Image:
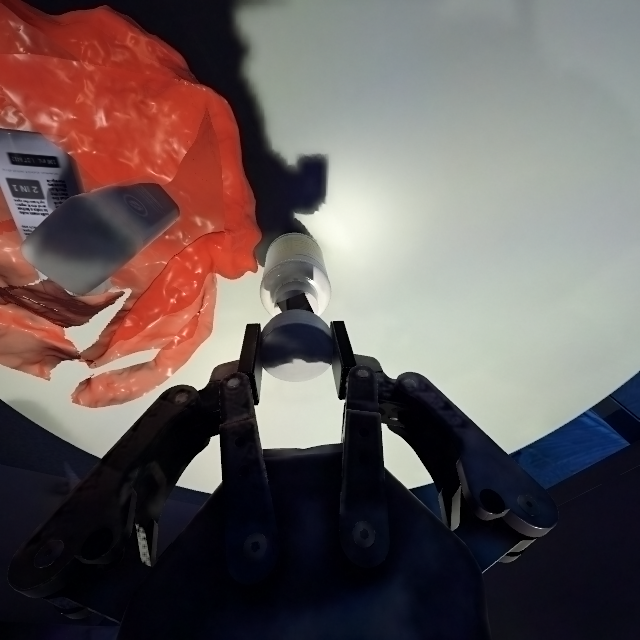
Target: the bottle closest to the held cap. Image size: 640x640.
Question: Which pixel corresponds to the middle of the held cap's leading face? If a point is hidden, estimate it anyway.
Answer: [296, 336]
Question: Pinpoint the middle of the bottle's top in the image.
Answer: [296, 309]
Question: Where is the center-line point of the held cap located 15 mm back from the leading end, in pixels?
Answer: [297, 354]
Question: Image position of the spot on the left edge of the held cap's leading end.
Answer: [263, 338]
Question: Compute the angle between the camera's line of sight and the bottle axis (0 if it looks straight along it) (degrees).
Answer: 32 degrees
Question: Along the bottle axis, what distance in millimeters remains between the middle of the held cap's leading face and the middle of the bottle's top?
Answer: 45.0 mm
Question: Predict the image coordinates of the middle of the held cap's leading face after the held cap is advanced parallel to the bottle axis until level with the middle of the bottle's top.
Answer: [295, 297]
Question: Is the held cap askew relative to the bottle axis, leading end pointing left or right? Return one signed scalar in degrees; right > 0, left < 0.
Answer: 0
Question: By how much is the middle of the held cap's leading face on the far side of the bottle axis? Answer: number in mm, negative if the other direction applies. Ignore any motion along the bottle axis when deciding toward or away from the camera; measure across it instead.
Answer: -9.9
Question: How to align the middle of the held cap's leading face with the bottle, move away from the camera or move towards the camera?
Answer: Away
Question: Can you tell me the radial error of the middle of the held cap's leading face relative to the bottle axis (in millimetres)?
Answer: 10.0 mm
